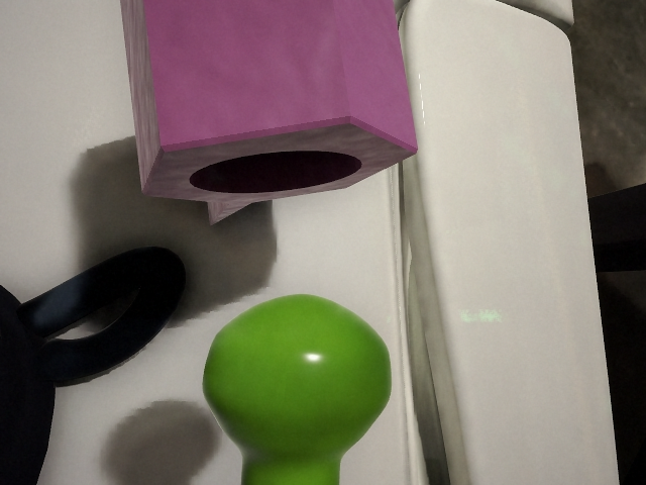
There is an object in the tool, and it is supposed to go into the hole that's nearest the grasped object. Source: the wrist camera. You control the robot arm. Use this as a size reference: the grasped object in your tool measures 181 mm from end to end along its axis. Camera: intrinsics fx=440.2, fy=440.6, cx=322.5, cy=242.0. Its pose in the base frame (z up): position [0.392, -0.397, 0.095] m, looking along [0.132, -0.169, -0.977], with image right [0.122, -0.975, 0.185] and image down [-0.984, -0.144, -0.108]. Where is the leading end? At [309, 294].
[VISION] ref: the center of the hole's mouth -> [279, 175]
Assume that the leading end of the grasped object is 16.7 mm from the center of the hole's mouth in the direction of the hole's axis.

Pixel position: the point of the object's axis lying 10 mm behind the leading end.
[299, 387]
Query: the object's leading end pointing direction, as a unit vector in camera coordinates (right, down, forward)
[0.10, -0.99, 0.08]
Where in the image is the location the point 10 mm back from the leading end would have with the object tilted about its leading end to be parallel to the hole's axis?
[322, 387]
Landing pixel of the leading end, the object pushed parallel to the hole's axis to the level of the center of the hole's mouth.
[288, 146]
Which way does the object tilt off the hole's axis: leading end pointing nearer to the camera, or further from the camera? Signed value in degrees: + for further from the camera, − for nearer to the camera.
-1
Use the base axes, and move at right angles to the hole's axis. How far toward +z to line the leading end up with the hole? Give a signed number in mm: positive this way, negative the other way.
-13
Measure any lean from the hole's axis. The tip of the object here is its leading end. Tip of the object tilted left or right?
Right
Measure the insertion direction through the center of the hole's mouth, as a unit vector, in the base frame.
[0.96, 0.27, 0.00]
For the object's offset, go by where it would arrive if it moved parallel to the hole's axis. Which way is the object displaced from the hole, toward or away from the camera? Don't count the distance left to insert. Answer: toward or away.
toward
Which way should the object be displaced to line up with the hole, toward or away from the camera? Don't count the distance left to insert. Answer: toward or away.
away
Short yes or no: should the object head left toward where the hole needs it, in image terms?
Yes
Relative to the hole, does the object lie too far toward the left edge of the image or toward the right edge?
It lies too far toward the right edge.
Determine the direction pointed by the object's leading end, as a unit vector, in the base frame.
[1.00, 0.03, 0.05]
